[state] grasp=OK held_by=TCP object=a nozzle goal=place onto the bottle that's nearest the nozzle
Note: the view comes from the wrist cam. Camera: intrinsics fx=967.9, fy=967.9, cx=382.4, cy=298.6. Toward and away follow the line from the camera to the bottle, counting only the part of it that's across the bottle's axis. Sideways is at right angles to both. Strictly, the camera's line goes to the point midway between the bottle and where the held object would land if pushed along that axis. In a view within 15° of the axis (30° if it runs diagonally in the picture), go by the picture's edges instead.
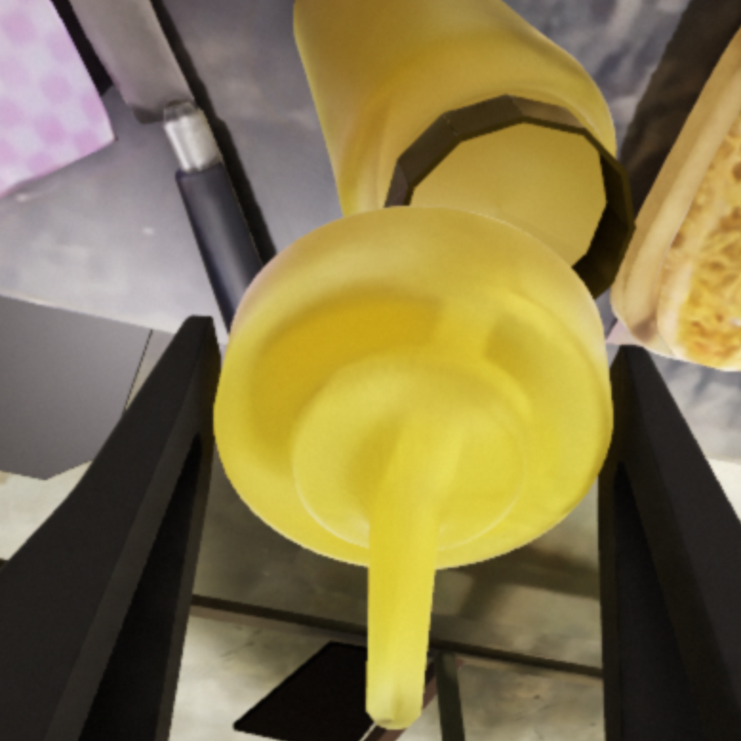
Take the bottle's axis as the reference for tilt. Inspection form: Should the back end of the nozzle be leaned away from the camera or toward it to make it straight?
The back end should be leaned 4° toward the camera.
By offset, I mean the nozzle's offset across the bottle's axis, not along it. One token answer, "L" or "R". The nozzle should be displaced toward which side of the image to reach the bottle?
R
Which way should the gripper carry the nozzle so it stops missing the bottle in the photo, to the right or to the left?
It should carry it to the right.
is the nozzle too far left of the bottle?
yes
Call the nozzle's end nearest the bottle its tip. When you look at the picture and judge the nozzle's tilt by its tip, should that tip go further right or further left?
The tip should go further left.
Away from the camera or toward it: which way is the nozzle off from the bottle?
toward
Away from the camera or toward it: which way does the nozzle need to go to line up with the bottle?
away
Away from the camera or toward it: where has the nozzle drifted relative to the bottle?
Toward it
